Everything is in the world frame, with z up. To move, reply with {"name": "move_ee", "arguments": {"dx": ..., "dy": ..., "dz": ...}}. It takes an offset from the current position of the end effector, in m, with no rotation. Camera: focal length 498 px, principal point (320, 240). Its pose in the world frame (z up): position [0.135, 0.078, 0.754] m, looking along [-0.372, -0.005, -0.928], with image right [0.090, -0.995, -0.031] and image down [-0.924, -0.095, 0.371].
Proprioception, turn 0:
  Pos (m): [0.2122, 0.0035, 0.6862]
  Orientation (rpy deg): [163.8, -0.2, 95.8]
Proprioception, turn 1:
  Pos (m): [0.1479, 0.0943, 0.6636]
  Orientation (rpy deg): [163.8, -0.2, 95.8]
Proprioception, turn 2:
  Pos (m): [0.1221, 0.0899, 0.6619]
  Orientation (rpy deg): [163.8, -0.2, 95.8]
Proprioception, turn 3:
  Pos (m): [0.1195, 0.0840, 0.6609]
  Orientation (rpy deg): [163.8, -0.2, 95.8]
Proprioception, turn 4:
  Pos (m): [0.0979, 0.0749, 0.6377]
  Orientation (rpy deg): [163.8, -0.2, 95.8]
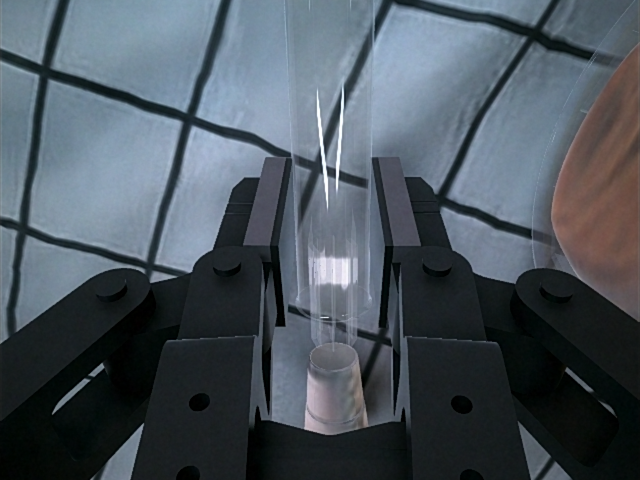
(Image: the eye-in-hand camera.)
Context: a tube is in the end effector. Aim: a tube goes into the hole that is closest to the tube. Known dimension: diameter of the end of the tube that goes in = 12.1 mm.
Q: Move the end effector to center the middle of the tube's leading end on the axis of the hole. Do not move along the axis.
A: {"name": "move_ee", "arguments": {"dx": 0.0000, "dy": 0.0007, "dz": -0.0036}}
